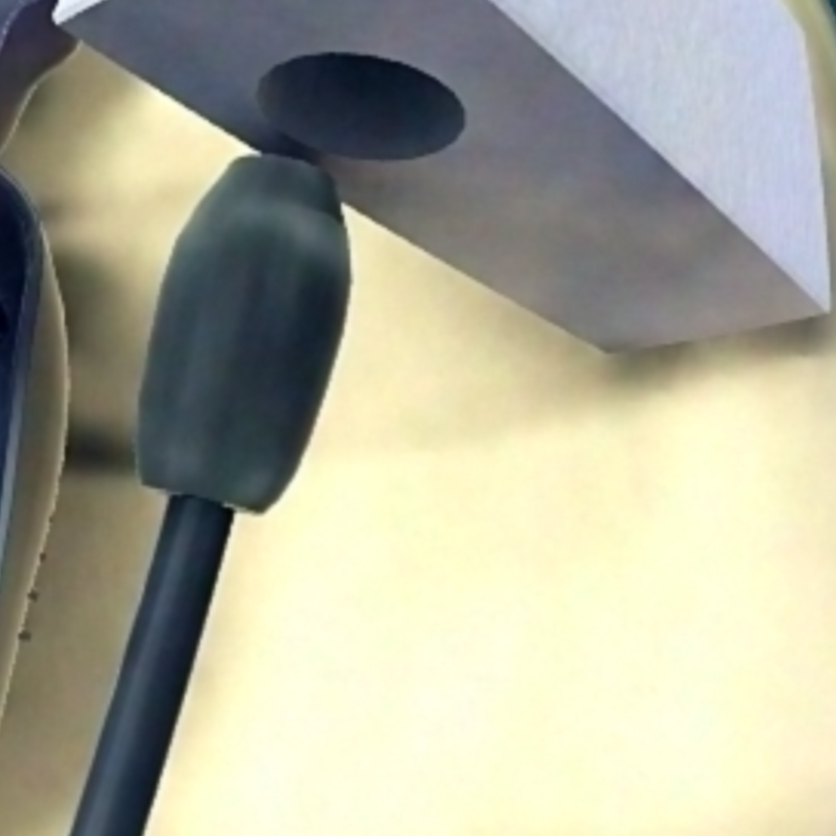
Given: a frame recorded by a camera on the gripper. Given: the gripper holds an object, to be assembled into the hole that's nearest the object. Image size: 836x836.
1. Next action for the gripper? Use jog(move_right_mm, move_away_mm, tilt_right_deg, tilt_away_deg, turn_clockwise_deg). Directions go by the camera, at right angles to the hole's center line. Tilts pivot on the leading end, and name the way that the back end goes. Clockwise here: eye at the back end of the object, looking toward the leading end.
jog(4.9, -10.5, 0, -1, 0)
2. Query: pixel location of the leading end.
(282, 180)
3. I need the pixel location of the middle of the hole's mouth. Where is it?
(360, 111)
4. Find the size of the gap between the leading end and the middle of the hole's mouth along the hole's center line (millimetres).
1.7 mm
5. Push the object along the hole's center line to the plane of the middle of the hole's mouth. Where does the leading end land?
(286, 161)
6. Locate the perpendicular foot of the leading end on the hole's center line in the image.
(356, 132)
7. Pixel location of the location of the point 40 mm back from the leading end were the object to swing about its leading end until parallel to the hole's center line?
(164, 670)
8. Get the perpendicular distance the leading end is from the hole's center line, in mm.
11.6 mm
